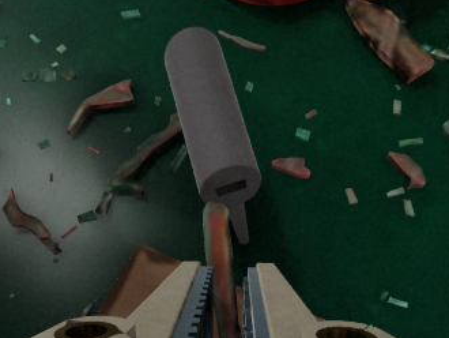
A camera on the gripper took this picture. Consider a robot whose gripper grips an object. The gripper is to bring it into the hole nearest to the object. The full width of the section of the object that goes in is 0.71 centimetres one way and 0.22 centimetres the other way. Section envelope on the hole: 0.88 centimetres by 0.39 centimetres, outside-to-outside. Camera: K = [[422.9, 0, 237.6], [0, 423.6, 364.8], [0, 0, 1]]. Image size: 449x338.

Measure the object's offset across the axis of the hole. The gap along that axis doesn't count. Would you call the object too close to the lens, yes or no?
Yes

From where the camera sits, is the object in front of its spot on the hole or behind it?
in front

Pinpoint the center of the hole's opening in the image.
(230, 188)

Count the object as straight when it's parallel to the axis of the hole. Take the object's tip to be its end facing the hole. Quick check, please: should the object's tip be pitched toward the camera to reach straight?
No

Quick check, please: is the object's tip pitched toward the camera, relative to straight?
Yes

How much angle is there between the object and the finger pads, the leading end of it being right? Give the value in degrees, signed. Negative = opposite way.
-7

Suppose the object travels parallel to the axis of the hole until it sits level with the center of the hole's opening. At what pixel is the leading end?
(206, 175)

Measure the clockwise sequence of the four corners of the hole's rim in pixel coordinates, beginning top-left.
(214, 188), (245, 179), (246, 187), (217, 197)

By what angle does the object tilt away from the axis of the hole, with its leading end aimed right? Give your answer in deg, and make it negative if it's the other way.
9

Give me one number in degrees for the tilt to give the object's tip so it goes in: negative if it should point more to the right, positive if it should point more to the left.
+9°

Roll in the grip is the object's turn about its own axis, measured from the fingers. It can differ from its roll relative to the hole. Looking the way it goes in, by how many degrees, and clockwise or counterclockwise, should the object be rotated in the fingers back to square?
It should be rotated 8° clockwise back to square.

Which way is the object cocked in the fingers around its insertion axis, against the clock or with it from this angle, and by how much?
Against the clock, 8°

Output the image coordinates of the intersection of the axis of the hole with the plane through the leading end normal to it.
(238, 213)

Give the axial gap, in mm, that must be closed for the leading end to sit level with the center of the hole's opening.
8 mm

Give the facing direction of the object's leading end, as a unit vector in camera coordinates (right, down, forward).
[-0.11, -0.99, 0.05]

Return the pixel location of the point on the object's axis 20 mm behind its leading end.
(221, 278)

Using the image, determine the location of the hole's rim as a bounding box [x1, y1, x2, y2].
[214, 179, 246, 197]
